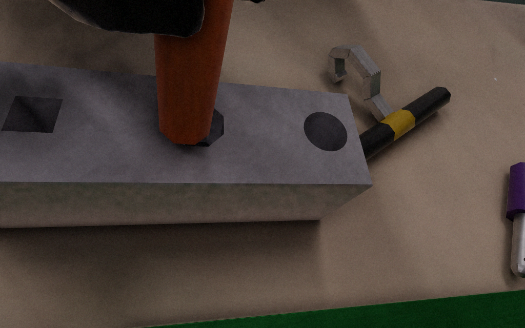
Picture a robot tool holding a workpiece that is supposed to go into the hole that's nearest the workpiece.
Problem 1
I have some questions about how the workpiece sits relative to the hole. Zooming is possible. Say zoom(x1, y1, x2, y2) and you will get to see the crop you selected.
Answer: zoom(80, 10, 280, 210)
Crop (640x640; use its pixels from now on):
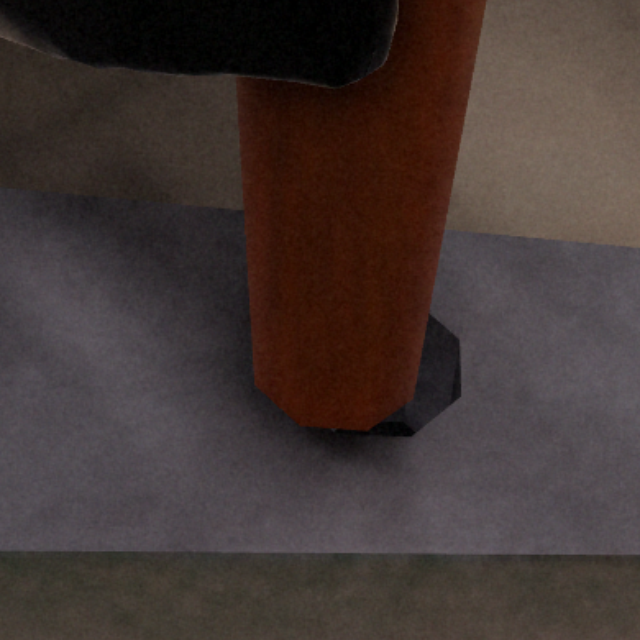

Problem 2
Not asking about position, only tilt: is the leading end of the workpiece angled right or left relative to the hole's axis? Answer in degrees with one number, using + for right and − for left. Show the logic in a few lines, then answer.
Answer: Leading end at (337, 369)
20 mm back along its center line: (347, 213)
If it were straight, that would be at (328, 227)
The difference has a component of 18.6 px right
At about 12.89 px/mm, that's 18.6 / 12.89 = 1.4 mm
Its top leans asin(1.4 / 20) = 4° that way, so its leading end points left
Answer: -4

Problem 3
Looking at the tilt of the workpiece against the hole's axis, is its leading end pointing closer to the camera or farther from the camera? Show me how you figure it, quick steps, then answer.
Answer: If it were straight, the workpiece would be seen about 34° from end-on
It's seen about 39° from end-on
Its top leans 39 - 34 = 5° farther from the camera, so its leading end points closer to the camera
Answer: Closer

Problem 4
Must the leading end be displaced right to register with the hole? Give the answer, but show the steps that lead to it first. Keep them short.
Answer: Leading end at (337, 369), hole at (376, 362)
Gap along the axis ≈ 2.8 mm
Pushed straight in, it lands at (338, 384)
Its miss has a component of 38.5 px left
Scale that way ≈ 9.88 px/mm
Offset = 38.5 / 9.88 = 3.9 mm
Answer: Yes

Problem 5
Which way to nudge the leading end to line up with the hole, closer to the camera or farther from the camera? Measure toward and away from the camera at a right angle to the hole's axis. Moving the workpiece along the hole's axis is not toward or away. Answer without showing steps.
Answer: Farther

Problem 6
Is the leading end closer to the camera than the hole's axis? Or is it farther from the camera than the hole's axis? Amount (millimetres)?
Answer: 2.8 mm closer

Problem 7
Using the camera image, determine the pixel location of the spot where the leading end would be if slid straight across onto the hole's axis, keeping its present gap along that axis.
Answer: (376, 347)

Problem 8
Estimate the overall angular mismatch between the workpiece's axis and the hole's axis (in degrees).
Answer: 6
